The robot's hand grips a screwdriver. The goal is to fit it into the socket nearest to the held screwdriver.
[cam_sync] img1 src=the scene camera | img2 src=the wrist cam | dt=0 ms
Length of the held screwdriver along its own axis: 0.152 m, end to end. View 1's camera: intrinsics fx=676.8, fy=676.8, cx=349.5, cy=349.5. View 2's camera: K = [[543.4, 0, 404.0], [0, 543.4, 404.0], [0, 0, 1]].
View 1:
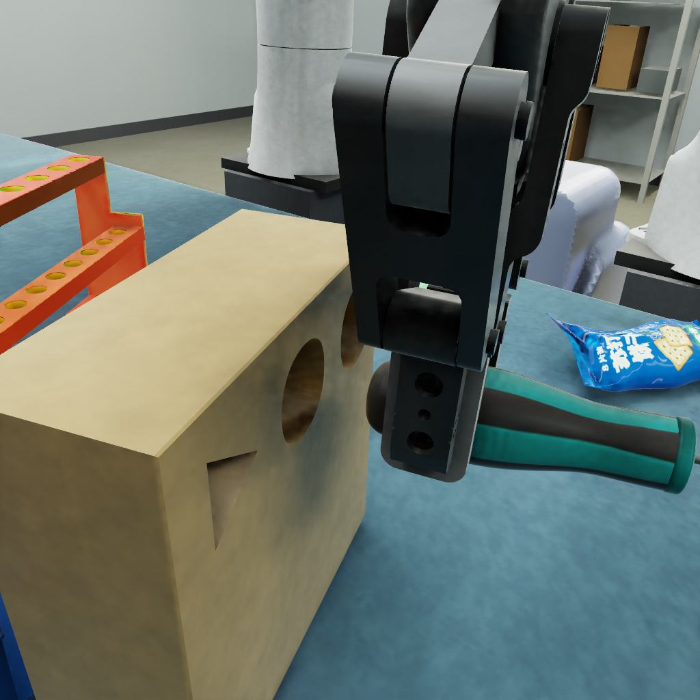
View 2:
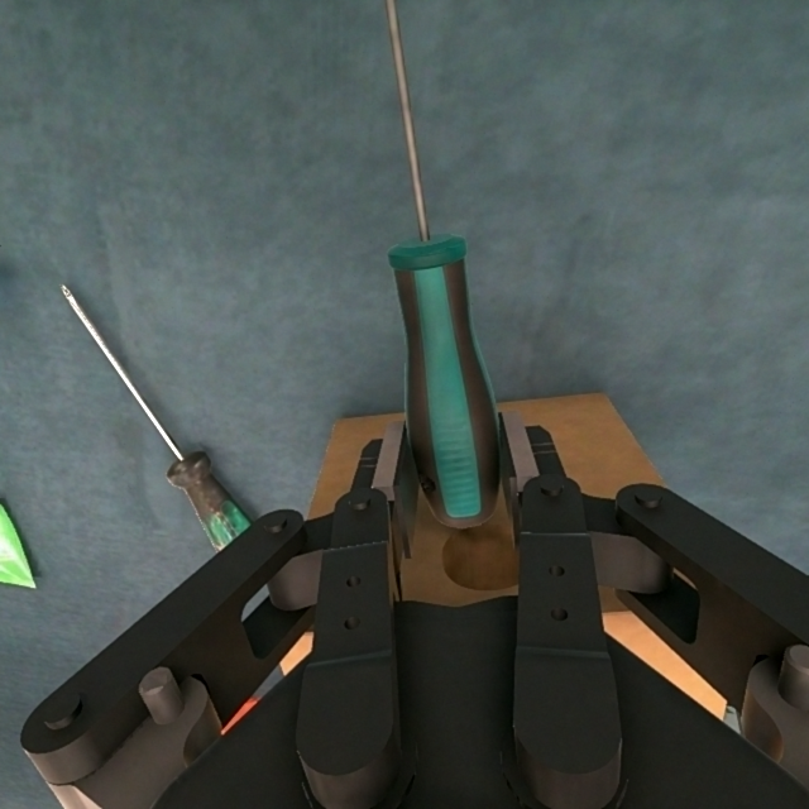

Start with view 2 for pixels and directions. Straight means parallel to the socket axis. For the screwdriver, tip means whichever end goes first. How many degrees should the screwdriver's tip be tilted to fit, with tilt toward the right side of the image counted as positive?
-2.0°

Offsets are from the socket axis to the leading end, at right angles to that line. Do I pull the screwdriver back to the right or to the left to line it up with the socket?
right

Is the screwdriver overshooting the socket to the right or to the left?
left

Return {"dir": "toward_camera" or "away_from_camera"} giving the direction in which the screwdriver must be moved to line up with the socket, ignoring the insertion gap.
{"dir": "away_from_camera"}

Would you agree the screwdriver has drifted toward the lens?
Yes

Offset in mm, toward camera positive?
0.7 mm
